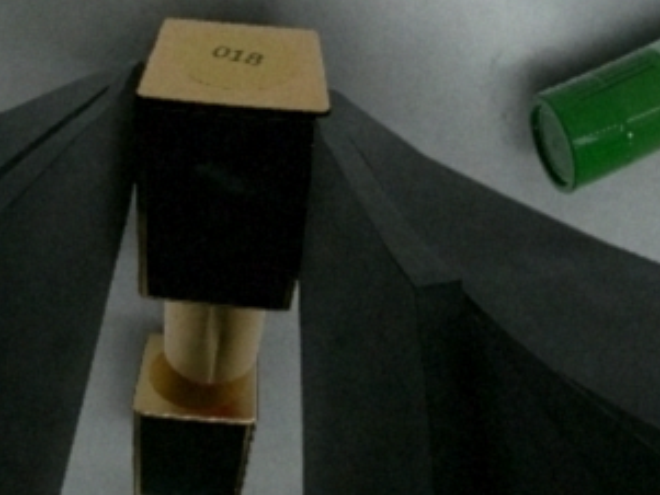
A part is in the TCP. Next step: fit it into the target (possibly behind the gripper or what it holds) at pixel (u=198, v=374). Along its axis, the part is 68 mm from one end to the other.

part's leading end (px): [209, 362]
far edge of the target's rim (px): [201, 342]
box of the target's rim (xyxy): [148, 342, 247, 410]
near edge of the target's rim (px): [194, 409]
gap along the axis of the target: 4.5 mm
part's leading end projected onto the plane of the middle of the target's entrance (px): [208, 376]
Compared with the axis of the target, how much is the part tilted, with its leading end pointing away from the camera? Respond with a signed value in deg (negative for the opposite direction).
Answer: 9
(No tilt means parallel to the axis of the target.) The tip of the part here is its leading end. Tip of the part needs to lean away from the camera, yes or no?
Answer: No
